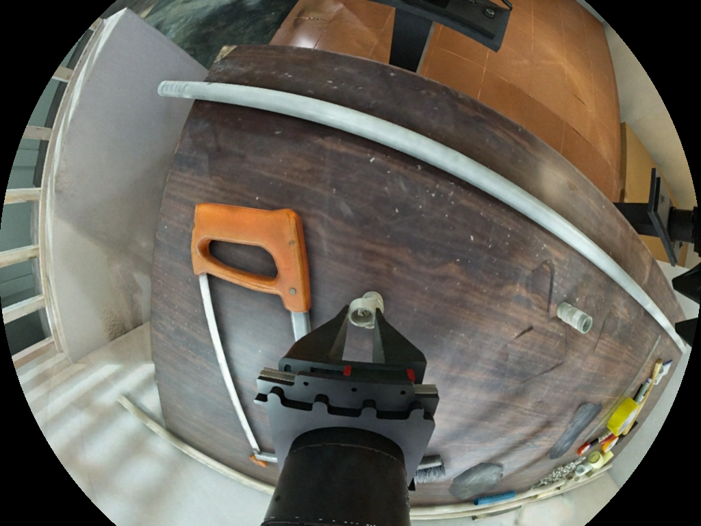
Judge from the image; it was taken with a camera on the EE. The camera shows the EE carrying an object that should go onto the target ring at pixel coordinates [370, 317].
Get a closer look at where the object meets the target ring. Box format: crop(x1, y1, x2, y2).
crop(310, 240, 410, 340)
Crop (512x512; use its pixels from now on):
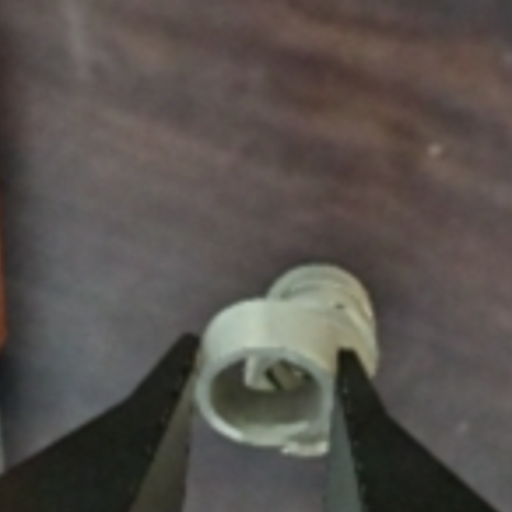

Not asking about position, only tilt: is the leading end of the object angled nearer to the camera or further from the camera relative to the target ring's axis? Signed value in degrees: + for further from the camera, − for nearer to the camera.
-22

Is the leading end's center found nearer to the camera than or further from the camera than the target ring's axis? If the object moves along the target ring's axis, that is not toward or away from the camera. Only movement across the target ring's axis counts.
nearer

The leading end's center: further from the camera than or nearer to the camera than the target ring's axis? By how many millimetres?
12.1 mm nearer

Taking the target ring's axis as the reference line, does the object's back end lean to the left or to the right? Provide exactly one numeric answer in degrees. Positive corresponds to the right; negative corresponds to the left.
-3

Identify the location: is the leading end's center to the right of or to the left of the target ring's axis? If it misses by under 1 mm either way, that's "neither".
left

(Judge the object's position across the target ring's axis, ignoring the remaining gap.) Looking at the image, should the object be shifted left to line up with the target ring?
No
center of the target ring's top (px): [309, 397]
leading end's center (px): [270, 350]
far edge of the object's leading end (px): [272, 399]
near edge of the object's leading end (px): [269, 298]
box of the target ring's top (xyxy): [244, 338, 373, 455]
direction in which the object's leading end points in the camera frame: [0.10, -0.53, 0.84]
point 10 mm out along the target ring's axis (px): [309, 423]
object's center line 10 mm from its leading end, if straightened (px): [269, 375]
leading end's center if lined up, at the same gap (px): [309, 422]
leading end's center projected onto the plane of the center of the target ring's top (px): [271, 328]
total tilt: 22°
